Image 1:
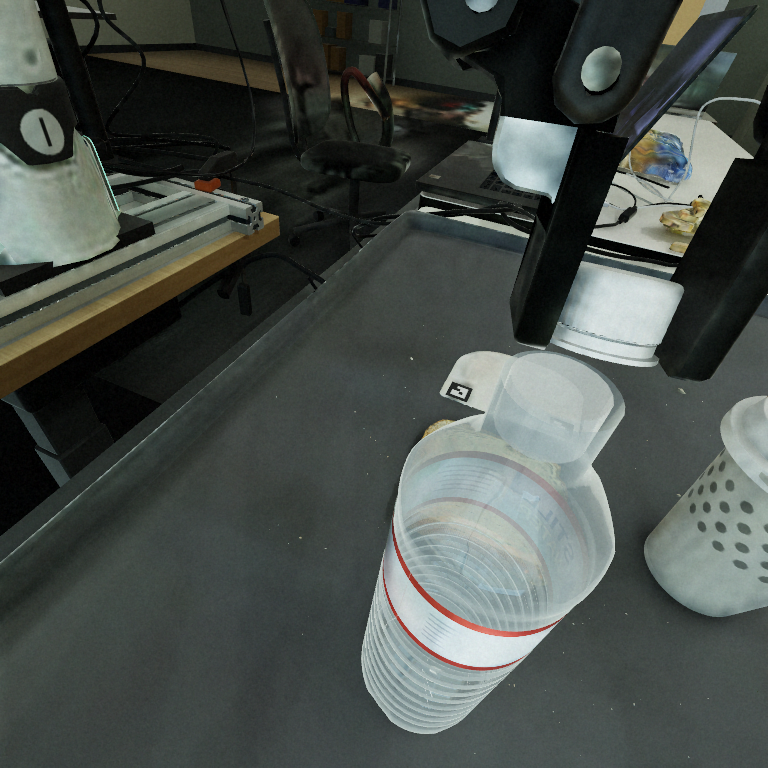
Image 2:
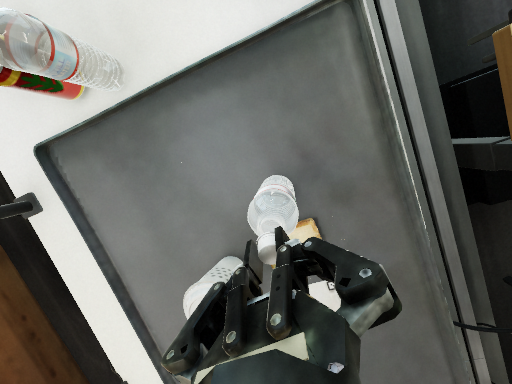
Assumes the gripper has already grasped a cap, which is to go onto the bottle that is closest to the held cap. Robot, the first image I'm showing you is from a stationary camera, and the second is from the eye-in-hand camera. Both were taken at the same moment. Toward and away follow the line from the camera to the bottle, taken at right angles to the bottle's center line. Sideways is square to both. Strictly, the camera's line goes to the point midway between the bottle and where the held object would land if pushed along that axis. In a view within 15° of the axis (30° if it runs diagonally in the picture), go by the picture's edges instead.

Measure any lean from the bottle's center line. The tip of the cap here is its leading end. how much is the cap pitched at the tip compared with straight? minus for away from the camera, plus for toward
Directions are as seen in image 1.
+19°

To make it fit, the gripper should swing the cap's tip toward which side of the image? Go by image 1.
Left

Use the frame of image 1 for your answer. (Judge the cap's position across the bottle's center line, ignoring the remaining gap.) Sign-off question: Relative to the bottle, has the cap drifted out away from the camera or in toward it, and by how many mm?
Out away from the camera, 9.5 mm

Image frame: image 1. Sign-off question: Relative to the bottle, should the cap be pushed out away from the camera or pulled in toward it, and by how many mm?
In toward the camera, 9.5 mm

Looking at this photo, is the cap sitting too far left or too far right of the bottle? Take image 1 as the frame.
It's sitting too far right.
